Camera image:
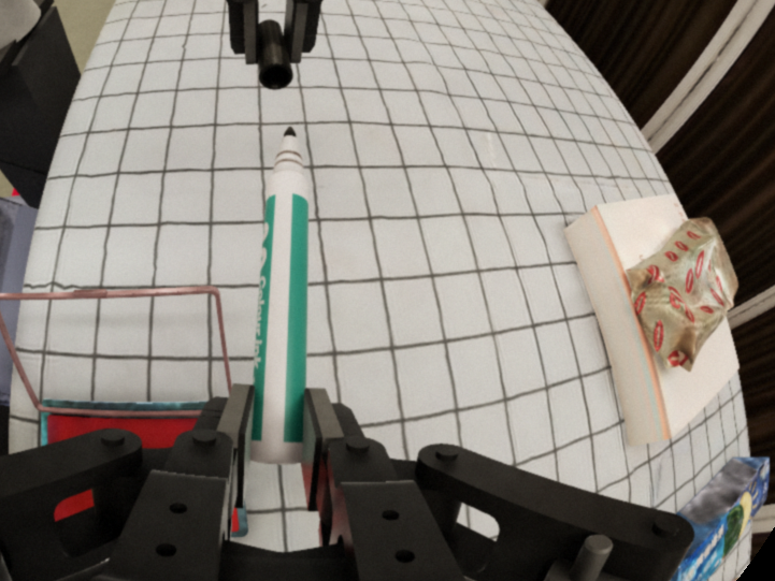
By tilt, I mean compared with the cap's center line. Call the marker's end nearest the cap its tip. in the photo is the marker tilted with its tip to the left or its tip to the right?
right
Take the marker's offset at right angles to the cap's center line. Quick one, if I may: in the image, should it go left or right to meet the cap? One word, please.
left
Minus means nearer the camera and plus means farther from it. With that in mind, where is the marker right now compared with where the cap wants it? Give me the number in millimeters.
+8.1 mm
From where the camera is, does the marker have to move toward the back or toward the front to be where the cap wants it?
front
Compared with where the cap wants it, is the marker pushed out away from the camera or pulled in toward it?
Pushed out
